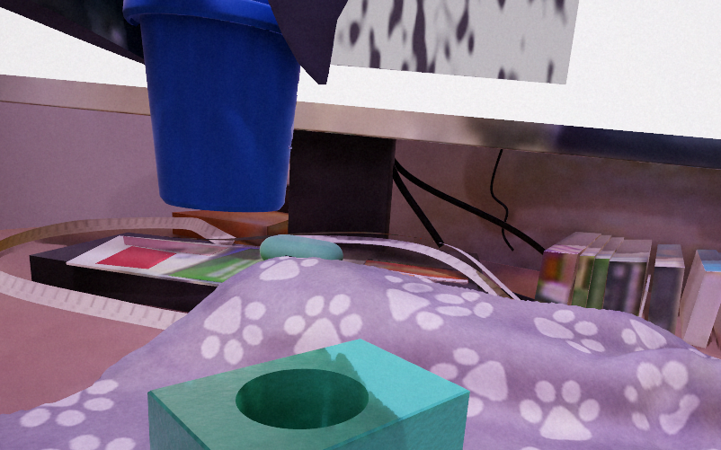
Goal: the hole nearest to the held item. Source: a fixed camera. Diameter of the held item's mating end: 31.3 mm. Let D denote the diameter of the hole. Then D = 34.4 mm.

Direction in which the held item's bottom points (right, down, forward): [-0.10, 0.97, 0.24]
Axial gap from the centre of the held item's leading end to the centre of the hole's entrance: 49 mm
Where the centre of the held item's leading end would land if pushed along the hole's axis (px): [225, 395]
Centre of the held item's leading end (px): [224, 205]
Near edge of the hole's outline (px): [308, 429]
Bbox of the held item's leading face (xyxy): [159, 198, 284, 213]
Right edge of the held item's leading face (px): [284, 209]
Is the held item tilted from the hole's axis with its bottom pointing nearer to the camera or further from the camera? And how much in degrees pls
Nearer, 1 degree
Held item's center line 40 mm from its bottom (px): [225, 19]
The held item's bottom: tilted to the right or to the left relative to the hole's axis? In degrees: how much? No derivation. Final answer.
0 degrees
